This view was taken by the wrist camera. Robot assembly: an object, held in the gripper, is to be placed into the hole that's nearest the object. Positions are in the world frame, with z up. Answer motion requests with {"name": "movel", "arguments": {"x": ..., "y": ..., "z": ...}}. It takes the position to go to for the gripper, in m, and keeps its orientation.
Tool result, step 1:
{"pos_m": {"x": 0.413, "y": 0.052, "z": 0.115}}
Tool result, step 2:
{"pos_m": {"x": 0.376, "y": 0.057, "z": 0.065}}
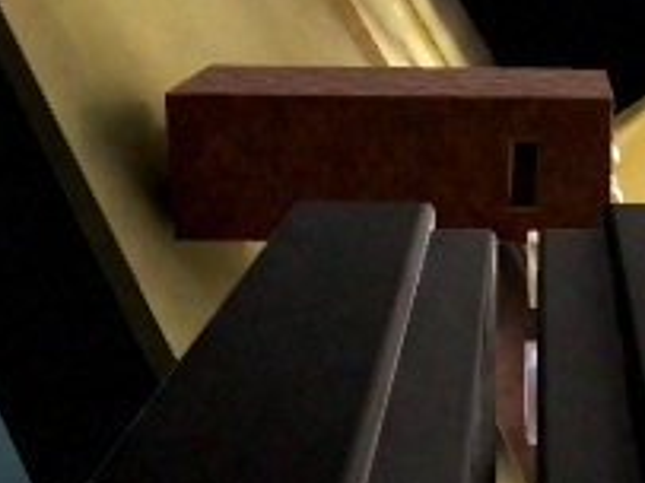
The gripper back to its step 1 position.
{"name": "movel", "arguments": {"x": 0.413, "y": 0.052, "z": 0.115}}
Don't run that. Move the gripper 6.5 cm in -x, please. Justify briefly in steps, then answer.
Now at {"x": 0.376, "y": 0.057, "z": 0.065}
Move by {"x": -0.065, "y": 0.000, "z": 0.000}
x: 0.376 - 0.065 = 0.311
y: 0.057 + 0.000 = 0.057
z: 0.065 + 0.000 = 0.065
Final answer: {"name": "movel", "arguments": {"x": 0.311, "y": 0.057, "z": 0.065}}
